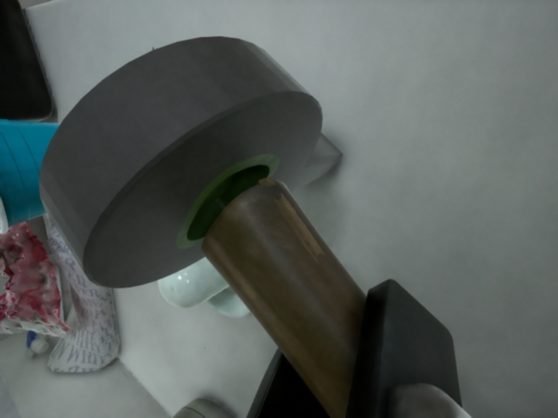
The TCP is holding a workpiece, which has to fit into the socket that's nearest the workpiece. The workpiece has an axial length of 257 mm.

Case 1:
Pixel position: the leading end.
(239, 213)
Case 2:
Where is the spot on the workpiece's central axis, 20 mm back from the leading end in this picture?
(279, 263)
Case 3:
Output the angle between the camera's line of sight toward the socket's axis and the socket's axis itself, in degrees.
70.4
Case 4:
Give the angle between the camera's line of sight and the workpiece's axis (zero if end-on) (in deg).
73.0
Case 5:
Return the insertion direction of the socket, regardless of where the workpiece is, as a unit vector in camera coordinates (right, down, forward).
[-0.65, -0.74, 0.21]
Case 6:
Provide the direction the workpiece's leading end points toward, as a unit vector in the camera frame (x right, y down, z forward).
[-0.63, -0.75, 0.21]
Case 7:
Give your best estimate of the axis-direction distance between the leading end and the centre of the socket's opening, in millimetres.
5.3
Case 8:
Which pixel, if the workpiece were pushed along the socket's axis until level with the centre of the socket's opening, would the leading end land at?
(228, 201)
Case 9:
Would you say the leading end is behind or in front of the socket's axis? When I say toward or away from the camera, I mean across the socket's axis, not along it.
In front
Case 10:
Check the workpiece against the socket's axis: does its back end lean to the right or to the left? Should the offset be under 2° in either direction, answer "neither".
neither
